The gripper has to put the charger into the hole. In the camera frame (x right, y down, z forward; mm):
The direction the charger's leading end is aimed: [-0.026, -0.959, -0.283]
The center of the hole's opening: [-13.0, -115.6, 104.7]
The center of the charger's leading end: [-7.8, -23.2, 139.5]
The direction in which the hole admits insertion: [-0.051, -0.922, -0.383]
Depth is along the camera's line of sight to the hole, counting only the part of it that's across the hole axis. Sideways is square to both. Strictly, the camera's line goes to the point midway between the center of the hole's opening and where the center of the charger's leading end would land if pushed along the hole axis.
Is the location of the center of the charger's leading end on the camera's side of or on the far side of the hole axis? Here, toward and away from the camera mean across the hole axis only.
Camera's side
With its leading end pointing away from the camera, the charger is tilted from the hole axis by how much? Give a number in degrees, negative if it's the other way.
6
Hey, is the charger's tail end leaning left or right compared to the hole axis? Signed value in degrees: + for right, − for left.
-2
